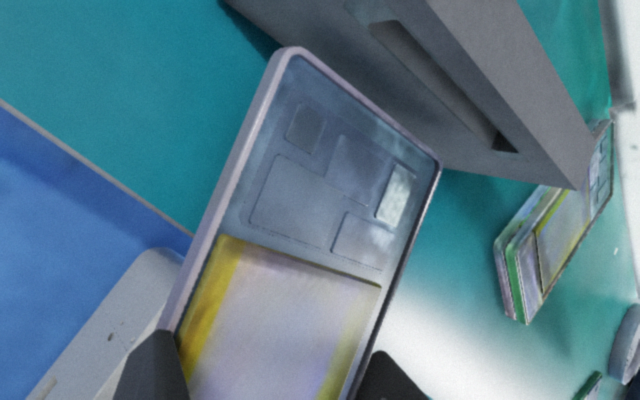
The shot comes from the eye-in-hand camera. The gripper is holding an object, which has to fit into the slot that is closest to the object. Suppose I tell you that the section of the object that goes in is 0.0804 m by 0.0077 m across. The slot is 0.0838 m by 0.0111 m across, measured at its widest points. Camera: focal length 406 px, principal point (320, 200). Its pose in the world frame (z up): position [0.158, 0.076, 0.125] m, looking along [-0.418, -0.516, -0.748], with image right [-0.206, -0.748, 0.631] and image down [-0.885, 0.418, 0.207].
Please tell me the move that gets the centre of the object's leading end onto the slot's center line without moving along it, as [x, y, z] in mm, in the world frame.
[-11.0, -11.5, 15.4]

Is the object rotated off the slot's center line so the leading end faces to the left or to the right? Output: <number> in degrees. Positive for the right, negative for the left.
0

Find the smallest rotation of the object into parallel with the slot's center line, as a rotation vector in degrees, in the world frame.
[0, 0, 1]

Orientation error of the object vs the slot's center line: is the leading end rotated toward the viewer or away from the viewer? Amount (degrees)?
1° away

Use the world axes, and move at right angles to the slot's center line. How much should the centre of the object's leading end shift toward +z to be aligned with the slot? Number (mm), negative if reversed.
15.4
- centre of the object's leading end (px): (377, 111)
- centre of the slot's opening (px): (456, 100)
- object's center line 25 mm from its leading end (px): (348, 183)
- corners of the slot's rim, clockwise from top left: (363, 24), (396, 19), (519, 153), (492, 150)
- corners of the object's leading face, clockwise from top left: (281, 43), (298, 40), (445, 159), (428, 157)
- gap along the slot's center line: 12.3 mm
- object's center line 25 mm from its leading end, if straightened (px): (348, 183)
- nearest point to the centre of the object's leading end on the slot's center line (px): (442, 136)
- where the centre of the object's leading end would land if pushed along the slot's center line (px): (391, 76)
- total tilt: 1°
